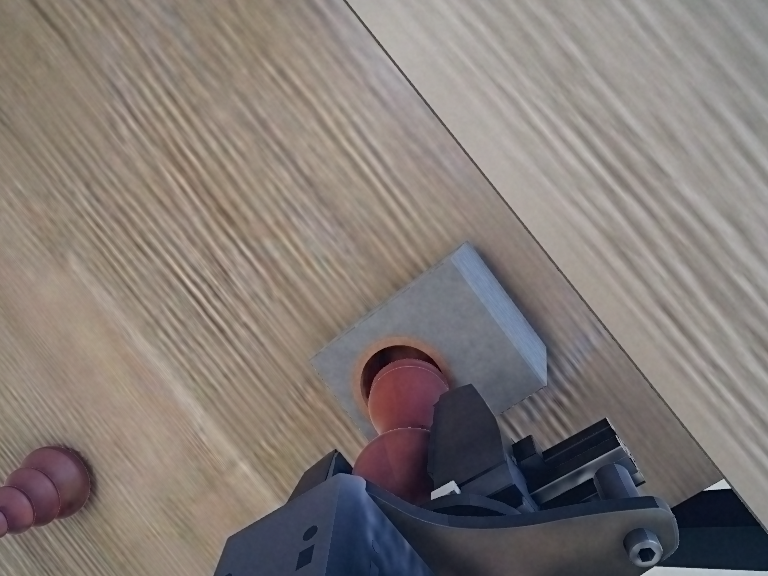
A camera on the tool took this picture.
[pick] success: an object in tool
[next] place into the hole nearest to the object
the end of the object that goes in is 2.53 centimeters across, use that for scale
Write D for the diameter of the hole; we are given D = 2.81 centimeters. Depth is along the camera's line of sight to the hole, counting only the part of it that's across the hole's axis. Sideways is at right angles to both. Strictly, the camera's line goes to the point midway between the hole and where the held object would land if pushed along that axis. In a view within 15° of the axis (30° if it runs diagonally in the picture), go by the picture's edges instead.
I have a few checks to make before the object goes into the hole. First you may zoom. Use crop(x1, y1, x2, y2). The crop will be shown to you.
crop(250, 306, 520, 576)
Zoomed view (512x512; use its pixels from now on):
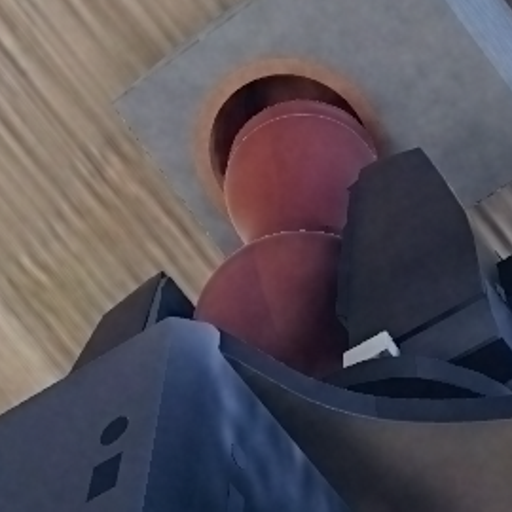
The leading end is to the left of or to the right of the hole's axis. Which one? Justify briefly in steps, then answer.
Leading end at (302, 165), hole at (288, 154)
Gap along the axis ≈ 4.4 mm
Pushed straight in, it lands at (308, 156)
Its miss has a component of 17.7 px right
Scale that way ≈ 5.91 px/mm
Offset = 17.7 / 5.91 = 3.0 mm
So: right
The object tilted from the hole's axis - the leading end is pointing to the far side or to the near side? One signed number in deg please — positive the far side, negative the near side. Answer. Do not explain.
-2
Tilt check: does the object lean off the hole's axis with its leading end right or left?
left
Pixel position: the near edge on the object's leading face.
(339, 106)
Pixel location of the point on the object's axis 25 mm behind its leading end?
(304, 246)
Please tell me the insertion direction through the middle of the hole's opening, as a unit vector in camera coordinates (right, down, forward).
[0.23, -0.18, 0.96]
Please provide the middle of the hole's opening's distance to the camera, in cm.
21.7 cm
